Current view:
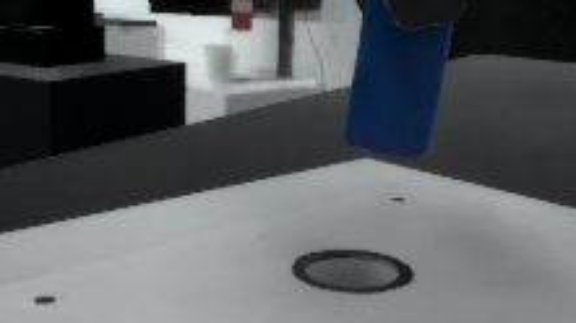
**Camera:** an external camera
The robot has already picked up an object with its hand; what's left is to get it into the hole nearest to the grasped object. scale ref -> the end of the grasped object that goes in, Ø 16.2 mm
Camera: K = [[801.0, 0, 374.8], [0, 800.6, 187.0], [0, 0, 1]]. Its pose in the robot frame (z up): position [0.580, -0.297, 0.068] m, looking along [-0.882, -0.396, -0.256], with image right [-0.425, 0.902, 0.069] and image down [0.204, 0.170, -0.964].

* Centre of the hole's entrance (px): (351, 270)
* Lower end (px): (386, 147)
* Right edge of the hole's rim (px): (399, 273)
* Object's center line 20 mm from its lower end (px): (405, 38)
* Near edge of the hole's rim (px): (349, 287)
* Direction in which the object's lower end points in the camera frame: [-0.17, 0.96, 0.22]
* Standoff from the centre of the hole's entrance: 21.3 mm
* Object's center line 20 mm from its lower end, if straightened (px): (394, 37)
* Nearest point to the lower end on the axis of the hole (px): (359, 155)
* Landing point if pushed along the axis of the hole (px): (377, 257)
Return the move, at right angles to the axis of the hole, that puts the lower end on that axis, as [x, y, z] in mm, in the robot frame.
[9.1, -1.0, 0.0]
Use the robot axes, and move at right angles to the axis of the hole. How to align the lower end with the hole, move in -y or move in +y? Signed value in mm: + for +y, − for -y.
-1.0
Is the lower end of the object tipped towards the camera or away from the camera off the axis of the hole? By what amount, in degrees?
Towards, 2°
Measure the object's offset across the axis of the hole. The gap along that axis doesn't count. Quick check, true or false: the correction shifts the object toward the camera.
True
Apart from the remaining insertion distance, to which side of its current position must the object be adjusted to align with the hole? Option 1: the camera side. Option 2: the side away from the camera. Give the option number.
1
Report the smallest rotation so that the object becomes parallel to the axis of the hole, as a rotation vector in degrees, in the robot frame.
[4, 4, 0]
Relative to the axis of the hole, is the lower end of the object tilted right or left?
Left
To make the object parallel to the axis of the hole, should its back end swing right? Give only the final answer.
No
